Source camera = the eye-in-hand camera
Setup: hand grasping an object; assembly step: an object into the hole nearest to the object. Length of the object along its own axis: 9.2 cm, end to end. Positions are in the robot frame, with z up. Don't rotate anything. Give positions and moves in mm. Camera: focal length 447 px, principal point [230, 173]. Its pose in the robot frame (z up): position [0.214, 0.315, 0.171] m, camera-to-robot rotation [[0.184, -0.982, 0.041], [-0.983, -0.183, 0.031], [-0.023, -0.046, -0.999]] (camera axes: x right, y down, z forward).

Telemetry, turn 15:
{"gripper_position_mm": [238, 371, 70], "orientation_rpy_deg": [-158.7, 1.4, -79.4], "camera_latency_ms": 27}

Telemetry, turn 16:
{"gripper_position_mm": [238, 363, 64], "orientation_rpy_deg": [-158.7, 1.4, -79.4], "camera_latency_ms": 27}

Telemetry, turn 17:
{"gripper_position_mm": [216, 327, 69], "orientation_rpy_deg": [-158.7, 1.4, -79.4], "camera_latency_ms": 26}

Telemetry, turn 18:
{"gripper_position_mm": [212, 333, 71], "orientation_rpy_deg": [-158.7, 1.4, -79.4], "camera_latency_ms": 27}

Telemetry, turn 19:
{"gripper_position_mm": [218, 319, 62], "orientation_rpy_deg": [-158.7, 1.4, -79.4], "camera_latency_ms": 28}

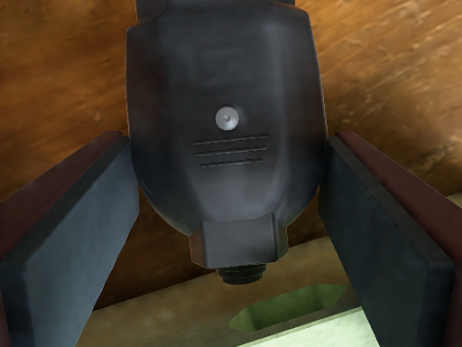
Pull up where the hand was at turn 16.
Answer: [238, 363, 64]

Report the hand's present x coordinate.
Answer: 218

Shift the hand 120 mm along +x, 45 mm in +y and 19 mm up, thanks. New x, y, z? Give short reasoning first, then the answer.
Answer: Now at [218, 319, 62]
Move by [120, 45, 19]
x: 218 + 120 = 338
y: 319 + 45 = 364
z: 62 + 19 = 81
Final answer: [338, 364, 81]

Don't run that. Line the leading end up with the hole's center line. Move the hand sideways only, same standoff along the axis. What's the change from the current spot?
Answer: [4, -7, 11]
